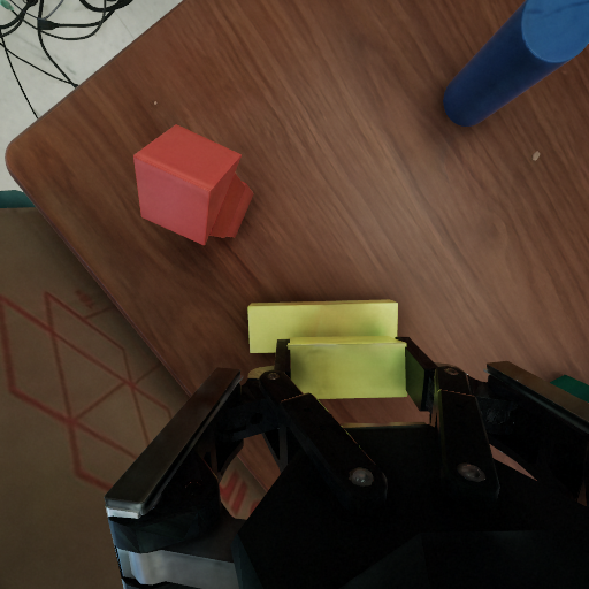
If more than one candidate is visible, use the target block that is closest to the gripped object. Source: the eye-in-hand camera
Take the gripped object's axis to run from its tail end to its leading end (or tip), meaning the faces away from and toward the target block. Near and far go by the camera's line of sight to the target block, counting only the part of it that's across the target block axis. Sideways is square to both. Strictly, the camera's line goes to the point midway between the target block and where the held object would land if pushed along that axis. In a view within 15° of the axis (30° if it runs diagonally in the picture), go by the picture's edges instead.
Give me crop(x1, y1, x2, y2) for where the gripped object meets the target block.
crop(120, 200, 460, 540)
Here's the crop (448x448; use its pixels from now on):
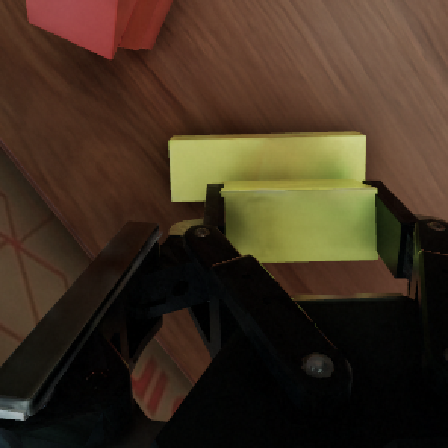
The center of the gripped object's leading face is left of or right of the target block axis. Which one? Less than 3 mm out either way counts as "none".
none
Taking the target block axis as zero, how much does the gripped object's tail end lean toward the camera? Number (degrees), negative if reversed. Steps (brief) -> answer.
If it were straight, the gripped object would be seen about 22° from end-on
It's seen about 16° from end-on
Its tail end leans 22 - 16 = 6° toward the camera, so its leading end points away from the camera
Answer: 6
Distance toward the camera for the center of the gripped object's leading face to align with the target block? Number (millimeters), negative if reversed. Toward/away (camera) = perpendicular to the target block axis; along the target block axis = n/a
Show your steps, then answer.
Leading end at (287, 210), target block at (267, 169)
Gap along the axis ≈ 3.6 mm
Pushed straight on, it lands at (286, 207)
Its miss has a component of 42.3 px away from the camera
Scale that way ≈ 2.1 px/mm
Offset = 42.3 / 2.1 = 20.1 mm
Answer: 20.1
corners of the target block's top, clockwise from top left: (167, 139), (366, 134), (365, 198), (170, 203)
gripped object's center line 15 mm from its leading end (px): (293, 218)
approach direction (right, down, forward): [-0.01, -0.14, 0.99]
